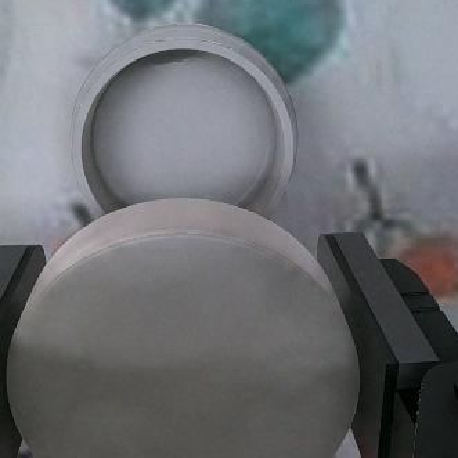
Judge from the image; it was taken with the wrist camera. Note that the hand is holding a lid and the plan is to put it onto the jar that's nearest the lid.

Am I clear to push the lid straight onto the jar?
No. Tilt the lid's back end 7° nearer to the camera, pivoting on its leading end. Move the lid 1.4 mm to the left and 26.0 mm nearer to the camera. Then slide it straight on.
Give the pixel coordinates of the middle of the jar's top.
(182, 152)
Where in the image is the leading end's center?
(182, 345)
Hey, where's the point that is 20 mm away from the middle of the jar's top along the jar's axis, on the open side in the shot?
(180, 175)
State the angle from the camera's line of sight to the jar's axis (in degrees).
11
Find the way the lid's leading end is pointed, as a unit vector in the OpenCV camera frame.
[0.02, -0.34, 0.94]
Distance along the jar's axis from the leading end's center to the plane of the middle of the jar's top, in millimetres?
Hard to tell from nearly end-on: about 18 to 32 mm. A look from the side would settle it.
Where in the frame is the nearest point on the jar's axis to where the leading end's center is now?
(180, 187)
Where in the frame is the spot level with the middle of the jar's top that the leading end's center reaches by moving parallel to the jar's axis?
(184, 279)
